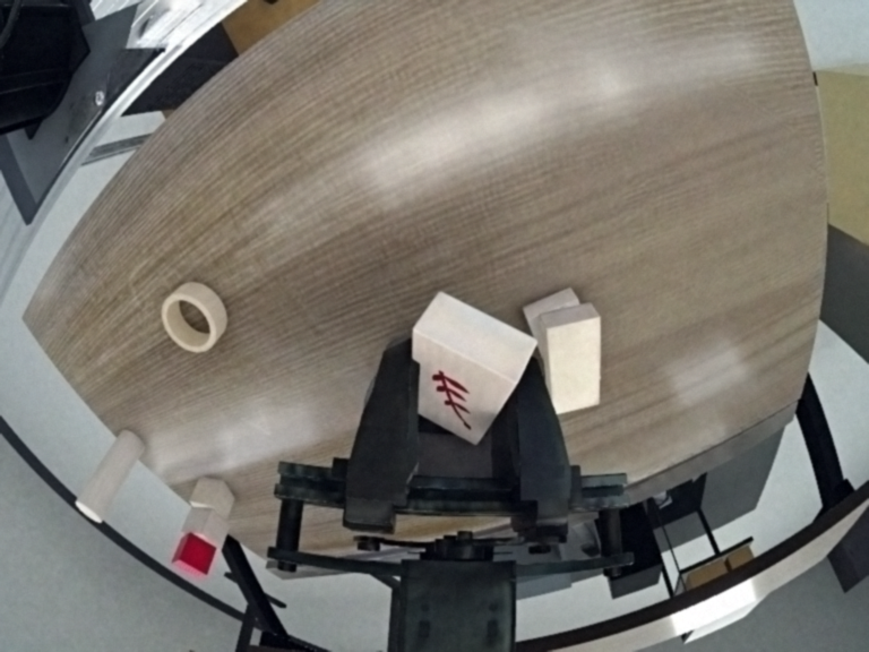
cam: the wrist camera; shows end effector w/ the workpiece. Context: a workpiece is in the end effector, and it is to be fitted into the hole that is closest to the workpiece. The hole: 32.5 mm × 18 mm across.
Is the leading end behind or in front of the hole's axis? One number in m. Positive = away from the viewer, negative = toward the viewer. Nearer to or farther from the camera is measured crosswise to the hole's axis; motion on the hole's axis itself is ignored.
-0.0002
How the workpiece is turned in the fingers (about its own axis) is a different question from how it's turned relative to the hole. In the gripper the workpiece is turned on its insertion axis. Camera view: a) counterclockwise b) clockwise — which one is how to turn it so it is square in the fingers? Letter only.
a
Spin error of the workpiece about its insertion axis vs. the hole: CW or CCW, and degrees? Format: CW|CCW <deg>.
CW 27
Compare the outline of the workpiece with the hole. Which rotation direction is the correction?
Counterclockwise
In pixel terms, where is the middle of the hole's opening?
(446, 412)
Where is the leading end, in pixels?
(452, 412)
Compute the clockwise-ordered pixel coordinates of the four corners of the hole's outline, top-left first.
(406, 388), (487, 393), (488, 436), (403, 431)
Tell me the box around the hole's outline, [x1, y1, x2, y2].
[403, 388, 488, 436]
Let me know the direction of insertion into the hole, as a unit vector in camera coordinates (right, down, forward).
[-0.07, 0.53, 0.85]
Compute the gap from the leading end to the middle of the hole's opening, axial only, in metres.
0.0017 m
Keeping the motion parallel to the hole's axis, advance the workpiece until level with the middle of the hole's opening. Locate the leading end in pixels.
(451, 414)
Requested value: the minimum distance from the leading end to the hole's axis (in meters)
0.0020 m
